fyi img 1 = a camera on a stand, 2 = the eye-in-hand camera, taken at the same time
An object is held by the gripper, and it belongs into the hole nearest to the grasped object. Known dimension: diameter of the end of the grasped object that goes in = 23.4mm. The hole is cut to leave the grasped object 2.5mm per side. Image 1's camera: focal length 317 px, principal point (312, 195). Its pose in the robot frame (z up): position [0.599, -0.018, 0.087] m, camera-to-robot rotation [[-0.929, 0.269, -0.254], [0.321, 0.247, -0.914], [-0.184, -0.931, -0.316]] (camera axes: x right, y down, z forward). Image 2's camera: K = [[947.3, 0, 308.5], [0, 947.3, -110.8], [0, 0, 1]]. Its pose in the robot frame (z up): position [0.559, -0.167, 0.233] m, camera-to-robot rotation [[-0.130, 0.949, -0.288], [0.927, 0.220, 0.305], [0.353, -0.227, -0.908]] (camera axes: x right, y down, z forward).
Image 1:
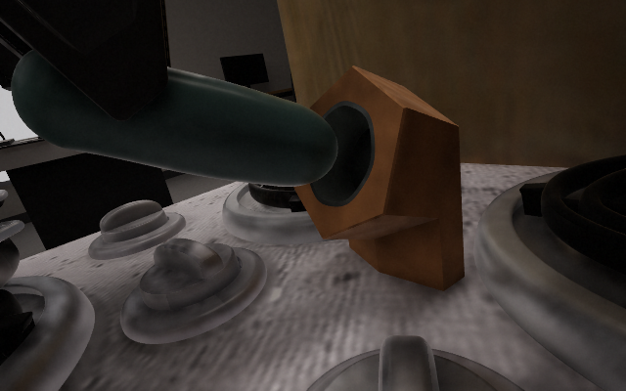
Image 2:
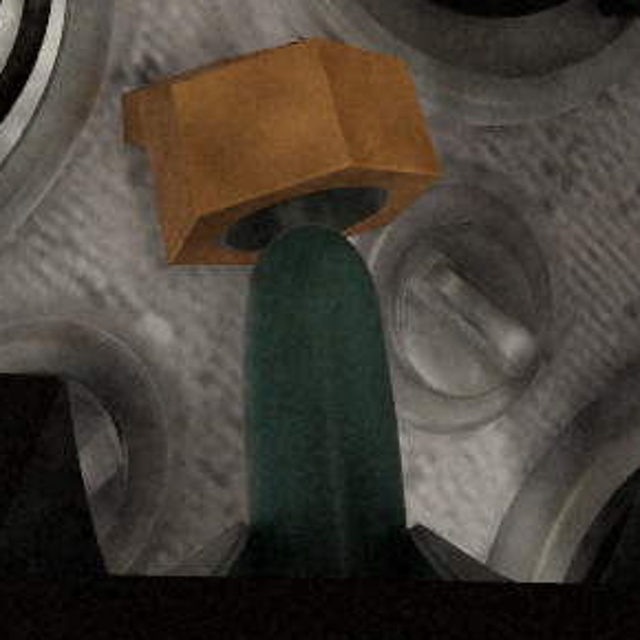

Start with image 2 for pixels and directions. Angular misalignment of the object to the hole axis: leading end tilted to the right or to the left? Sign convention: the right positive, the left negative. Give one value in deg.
9.5
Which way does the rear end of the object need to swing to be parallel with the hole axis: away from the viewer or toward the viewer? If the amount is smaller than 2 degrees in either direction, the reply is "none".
away
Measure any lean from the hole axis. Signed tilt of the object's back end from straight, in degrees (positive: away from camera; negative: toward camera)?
-5.8°
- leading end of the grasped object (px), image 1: (333, 154)
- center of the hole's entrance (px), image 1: (336, 154)
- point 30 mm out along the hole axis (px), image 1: (239, 135)
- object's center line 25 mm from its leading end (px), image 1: (249, 136)
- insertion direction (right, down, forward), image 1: [0.82, 0.08, 0.57]
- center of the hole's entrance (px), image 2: (304, 220)
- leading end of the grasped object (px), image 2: (305, 226)
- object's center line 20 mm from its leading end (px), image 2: (315, 348)
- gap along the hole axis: 0.001 m
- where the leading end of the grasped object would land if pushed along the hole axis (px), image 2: (304, 221)
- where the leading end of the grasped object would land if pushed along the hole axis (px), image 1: (336, 155)
